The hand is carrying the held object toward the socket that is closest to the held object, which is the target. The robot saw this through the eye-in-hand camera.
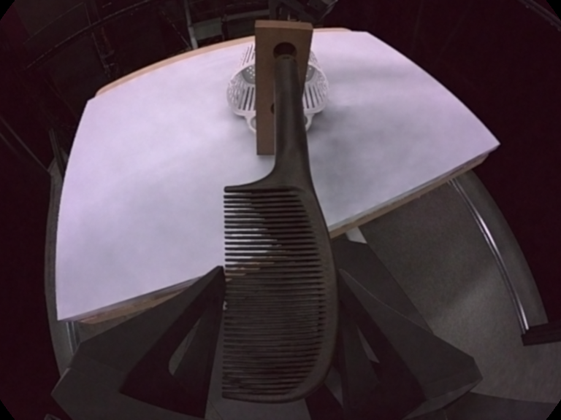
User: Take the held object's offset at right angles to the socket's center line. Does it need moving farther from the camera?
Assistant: No.
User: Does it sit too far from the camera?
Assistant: Yes.
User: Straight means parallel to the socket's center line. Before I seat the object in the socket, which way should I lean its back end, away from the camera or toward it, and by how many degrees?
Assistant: Toward the camera, by 4 degrees.
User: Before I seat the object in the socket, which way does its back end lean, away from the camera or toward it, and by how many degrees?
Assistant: Away from the camera, by 4 degrees.
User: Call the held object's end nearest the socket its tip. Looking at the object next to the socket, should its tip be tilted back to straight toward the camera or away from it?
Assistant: Its tip should be tilted back away from the camera.
